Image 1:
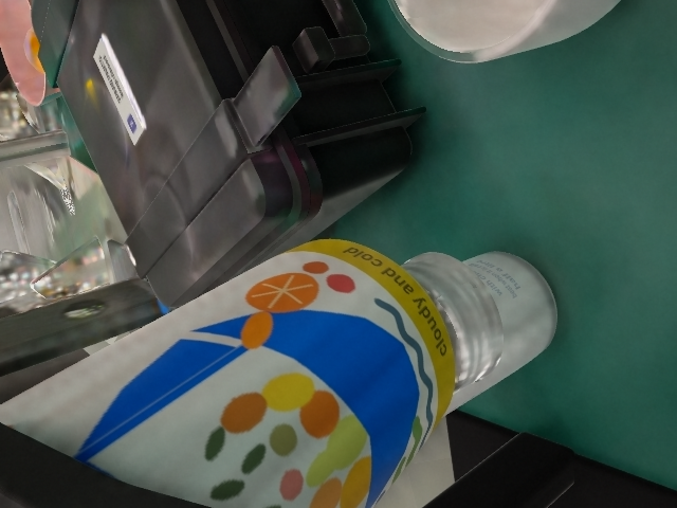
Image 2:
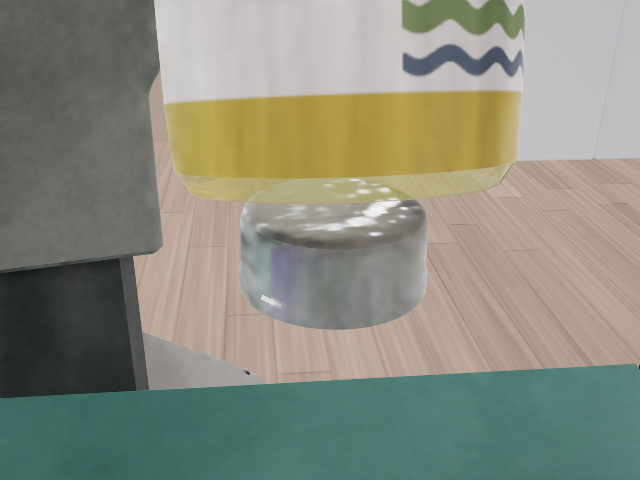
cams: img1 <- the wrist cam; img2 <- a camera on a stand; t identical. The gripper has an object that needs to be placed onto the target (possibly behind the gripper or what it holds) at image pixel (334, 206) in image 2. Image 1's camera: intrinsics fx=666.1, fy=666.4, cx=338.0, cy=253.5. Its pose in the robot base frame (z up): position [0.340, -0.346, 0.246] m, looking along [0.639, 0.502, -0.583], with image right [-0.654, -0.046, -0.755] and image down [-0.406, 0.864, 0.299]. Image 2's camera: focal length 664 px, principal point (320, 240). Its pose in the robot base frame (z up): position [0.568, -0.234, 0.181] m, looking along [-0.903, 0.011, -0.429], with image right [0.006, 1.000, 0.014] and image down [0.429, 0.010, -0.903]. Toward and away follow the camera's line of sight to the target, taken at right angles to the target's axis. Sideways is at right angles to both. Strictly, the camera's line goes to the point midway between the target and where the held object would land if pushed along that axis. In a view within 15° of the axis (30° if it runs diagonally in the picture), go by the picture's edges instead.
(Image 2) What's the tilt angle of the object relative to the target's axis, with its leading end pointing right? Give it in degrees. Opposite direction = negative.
3

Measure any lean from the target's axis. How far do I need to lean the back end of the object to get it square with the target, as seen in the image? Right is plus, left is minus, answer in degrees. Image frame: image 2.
3°

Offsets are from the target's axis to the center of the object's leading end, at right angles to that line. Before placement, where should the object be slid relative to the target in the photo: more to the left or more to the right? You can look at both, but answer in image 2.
It should be slid more to the left.

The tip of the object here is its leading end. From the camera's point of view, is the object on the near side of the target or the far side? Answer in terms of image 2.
The near side.

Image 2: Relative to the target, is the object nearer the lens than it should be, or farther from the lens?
Nearer

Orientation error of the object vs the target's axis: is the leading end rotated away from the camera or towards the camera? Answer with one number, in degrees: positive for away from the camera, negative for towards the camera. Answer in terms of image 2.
-15
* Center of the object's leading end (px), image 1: (360, 337)
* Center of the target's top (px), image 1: (407, 338)
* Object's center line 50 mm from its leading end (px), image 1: (245, 433)
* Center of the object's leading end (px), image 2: (344, 183)
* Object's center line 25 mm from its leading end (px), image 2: (340, 47)
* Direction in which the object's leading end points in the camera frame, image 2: [0.03, 0.98, 0.18]
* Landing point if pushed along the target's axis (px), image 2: (343, 226)
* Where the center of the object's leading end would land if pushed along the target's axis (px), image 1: (382, 326)

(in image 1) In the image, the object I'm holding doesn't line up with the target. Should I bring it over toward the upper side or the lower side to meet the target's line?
lower

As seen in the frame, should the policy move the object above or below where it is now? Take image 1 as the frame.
Below
